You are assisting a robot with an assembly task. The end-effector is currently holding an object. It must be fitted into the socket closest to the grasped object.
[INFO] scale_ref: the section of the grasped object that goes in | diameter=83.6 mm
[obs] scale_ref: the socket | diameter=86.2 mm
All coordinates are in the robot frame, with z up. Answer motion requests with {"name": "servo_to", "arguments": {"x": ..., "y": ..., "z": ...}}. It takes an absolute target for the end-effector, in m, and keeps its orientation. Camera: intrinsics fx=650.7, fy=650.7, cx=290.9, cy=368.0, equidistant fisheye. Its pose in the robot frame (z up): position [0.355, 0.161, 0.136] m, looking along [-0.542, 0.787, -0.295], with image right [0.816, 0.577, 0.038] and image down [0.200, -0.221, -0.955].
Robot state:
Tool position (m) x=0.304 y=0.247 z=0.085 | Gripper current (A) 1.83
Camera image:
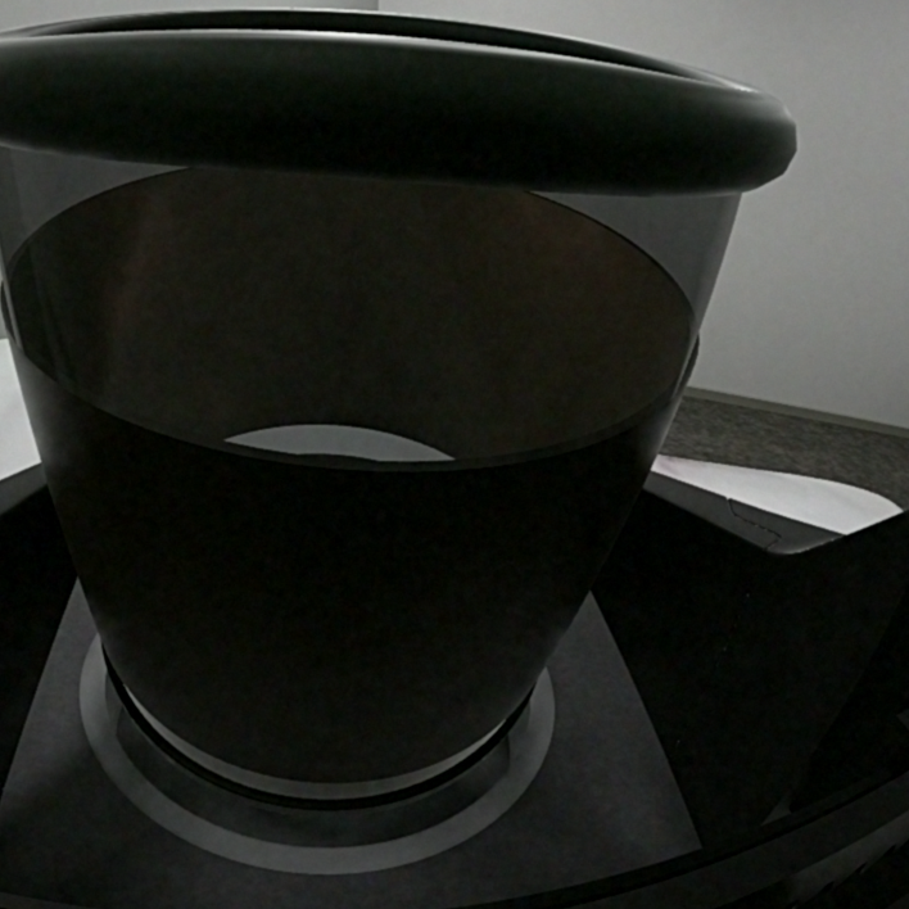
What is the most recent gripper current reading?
1.83 A
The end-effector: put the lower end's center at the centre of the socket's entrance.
{"name": "servo_to", "arguments": {"x": 0.304, "y": 0.247, "z": 0.070}}
